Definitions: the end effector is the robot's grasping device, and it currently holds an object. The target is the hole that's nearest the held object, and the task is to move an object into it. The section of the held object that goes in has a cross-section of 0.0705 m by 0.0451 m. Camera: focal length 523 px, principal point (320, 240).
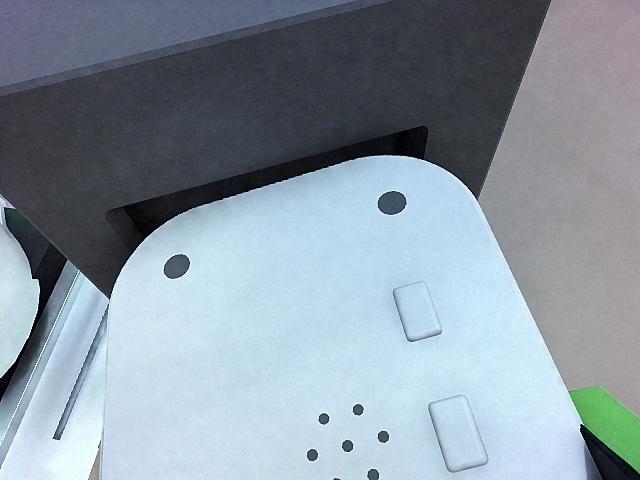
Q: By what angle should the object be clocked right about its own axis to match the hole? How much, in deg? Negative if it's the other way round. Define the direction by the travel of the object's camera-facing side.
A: 9

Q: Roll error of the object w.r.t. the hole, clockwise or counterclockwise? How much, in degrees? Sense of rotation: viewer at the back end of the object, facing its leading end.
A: counterclockwise, 9°

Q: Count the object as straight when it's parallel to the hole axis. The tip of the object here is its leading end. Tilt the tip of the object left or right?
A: Left

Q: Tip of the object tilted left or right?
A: Right

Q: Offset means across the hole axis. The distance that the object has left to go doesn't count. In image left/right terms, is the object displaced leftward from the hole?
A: No

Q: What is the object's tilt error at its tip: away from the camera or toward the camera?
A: The tip is off by 6° away from the camera.

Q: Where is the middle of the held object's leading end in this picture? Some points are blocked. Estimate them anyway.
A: (299, 236)

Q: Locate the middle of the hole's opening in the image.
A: (283, 223)

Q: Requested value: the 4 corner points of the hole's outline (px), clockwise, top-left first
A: (100, 212), (430, 123), (410, 232), (169, 301)

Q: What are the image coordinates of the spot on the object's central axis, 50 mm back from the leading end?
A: (342, 444)

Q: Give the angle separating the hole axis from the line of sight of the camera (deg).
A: 58°

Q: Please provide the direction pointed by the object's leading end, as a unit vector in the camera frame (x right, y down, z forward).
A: [-0.19, -0.80, 0.57]

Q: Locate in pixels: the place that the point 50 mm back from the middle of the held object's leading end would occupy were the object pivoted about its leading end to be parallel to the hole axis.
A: (365, 442)

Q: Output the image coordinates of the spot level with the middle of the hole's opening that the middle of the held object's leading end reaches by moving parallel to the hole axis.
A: (294, 220)

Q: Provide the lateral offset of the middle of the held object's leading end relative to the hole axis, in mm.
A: 3 mm
